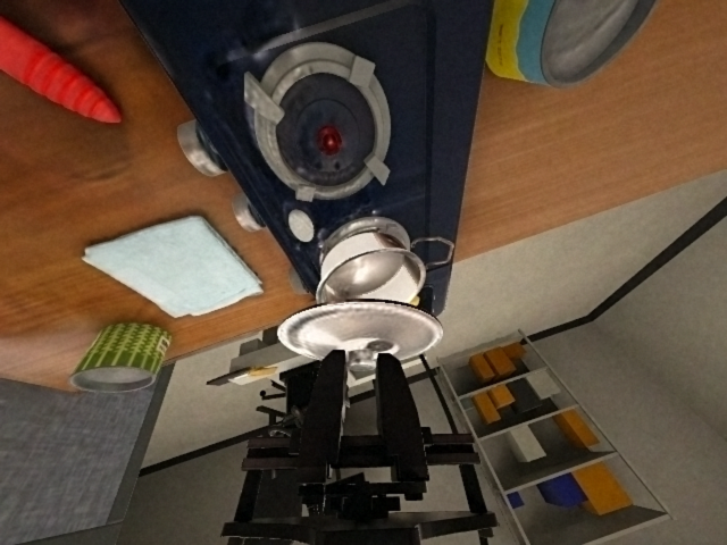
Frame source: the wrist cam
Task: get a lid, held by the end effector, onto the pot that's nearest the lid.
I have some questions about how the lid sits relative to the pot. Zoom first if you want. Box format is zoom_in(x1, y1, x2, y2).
zoom_in(90, 0, 490, 400)
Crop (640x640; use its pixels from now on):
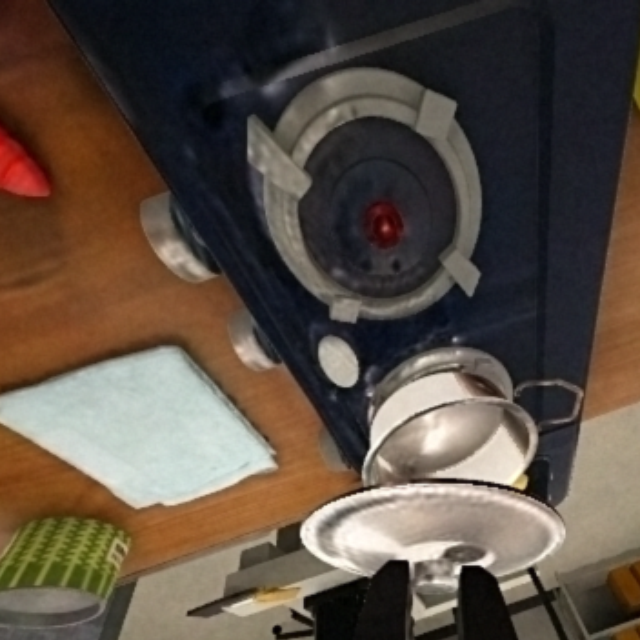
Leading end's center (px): (435, 542)
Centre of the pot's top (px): (452, 469)
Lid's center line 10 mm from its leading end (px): (435, 569)
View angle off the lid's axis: 69°
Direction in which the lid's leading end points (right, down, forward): [-0.01, -0.79, 0.61]
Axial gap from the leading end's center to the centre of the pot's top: 45.7 mm
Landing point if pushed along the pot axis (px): (411, 453)
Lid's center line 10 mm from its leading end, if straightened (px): (441, 567)
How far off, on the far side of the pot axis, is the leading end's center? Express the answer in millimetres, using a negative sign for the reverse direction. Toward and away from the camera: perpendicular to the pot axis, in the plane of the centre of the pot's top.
-22.2
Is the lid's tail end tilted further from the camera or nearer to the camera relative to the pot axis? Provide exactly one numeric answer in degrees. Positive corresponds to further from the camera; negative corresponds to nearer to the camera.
3
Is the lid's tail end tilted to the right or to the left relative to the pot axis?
Left
